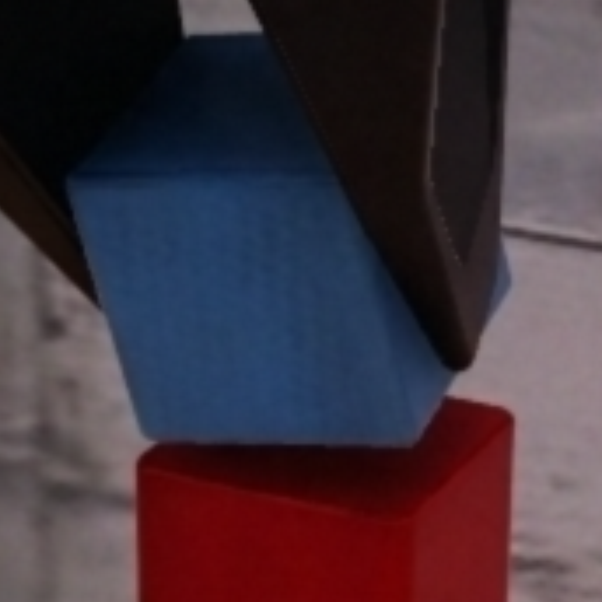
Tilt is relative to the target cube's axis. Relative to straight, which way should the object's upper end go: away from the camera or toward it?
Its upper end should go away from the camera.

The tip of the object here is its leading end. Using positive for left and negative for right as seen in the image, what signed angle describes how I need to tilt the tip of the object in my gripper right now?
13°

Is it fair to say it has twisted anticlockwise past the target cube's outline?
Yes
